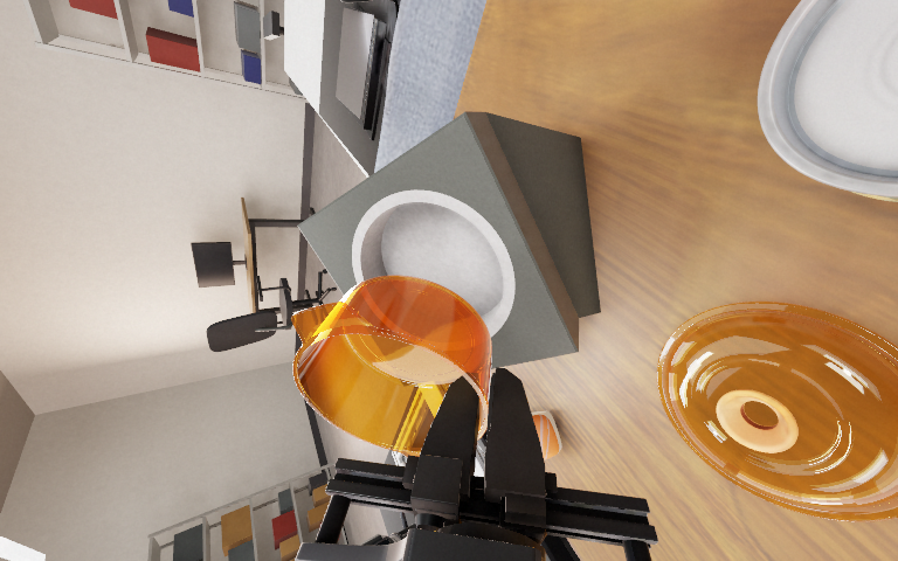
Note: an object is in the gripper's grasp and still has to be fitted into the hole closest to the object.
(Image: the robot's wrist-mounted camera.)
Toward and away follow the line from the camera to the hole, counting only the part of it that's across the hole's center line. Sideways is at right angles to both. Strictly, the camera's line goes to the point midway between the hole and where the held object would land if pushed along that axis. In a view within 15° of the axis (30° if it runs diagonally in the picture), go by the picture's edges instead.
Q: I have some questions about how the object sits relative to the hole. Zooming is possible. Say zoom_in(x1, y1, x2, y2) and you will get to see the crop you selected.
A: zoom_in(260, 90, 610, 440)
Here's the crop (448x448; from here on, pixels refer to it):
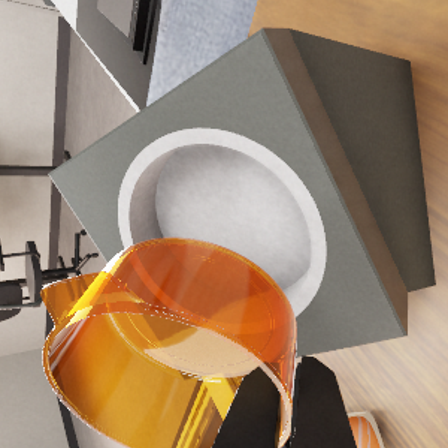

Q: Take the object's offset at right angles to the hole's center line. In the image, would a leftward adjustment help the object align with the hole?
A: Yes

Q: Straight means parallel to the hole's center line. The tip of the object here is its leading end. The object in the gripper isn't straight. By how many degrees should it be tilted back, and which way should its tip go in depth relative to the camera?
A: 2°, tip away from the camera

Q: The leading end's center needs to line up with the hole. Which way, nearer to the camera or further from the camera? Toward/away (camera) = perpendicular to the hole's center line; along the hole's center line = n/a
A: nearer

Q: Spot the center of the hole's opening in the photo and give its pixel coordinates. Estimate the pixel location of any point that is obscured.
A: (213, 242)

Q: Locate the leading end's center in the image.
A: (196, 315)

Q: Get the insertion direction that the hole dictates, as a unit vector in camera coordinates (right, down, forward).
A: [0.34, -0.43, 0.83]

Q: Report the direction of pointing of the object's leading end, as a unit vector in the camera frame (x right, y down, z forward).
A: [0.19, -0.58, 0.79]

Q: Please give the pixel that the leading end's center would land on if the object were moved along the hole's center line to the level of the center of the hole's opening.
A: (218, 287)
